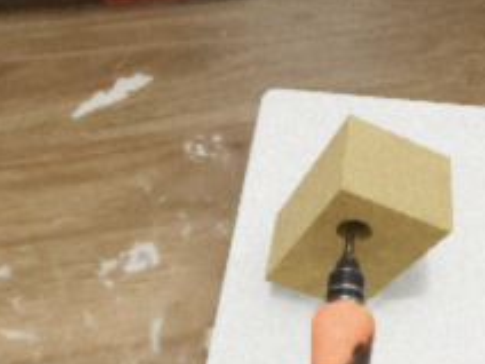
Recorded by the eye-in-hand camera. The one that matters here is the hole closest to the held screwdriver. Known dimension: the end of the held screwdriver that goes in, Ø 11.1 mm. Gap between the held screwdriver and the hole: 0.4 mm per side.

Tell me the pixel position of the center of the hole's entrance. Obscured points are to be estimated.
[354, 231]
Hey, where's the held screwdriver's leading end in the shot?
[350, 231]
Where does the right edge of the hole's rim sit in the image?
[372, 233]
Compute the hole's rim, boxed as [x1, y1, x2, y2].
[336, 220, 372, 241]
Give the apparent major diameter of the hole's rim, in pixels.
36
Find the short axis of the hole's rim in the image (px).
21
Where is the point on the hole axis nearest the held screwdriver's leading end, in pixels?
[353, 239]
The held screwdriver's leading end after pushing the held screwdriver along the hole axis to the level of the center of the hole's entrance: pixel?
[351, 223]
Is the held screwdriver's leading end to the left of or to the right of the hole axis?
left
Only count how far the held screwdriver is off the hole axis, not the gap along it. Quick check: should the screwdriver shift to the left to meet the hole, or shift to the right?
It should shift to the right.
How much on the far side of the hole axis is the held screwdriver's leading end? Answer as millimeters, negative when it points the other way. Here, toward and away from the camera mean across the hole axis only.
-4
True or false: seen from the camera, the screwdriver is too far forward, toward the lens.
True
